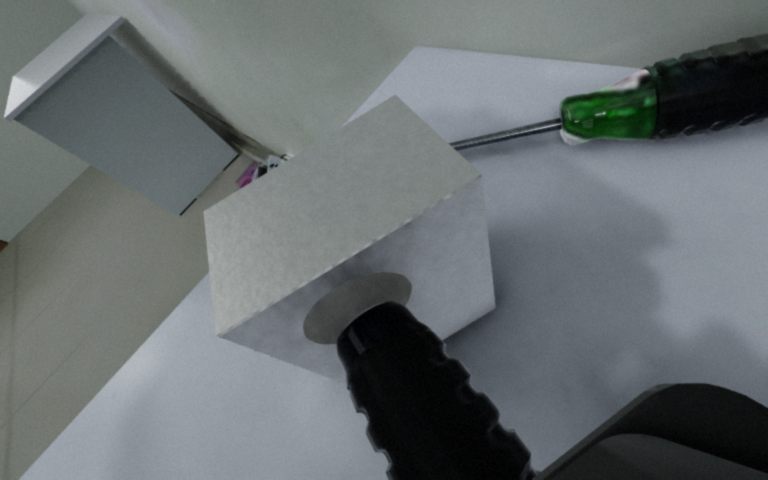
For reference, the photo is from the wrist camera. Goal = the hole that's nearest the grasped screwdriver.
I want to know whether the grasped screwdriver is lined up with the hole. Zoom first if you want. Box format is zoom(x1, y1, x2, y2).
zoom(220, 170, 530, 480)
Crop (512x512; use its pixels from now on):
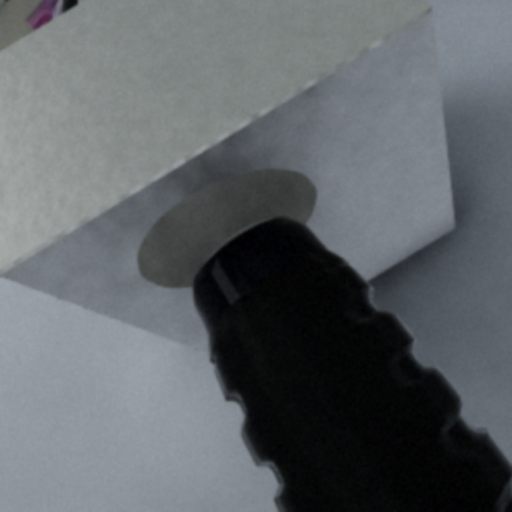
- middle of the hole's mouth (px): (232, 233)
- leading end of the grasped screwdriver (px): (238, 244)
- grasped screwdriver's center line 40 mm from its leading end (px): (360, 432)
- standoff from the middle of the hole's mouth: 1 mm
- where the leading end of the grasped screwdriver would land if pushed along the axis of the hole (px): (236, 239)
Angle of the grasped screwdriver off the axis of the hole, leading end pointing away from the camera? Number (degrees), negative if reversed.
-7.0
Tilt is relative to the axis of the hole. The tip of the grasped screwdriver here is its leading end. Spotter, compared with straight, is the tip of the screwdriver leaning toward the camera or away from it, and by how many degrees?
Toward the camera, 7.0°
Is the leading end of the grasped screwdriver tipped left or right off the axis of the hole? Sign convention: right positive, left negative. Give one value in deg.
-8.3
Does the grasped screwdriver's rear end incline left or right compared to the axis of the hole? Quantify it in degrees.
right, 8.3 degrees
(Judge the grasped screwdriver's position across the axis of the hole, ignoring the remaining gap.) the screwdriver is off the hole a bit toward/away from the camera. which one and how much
away, 3 mm
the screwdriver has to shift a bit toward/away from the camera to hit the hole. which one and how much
toward, 3 mm
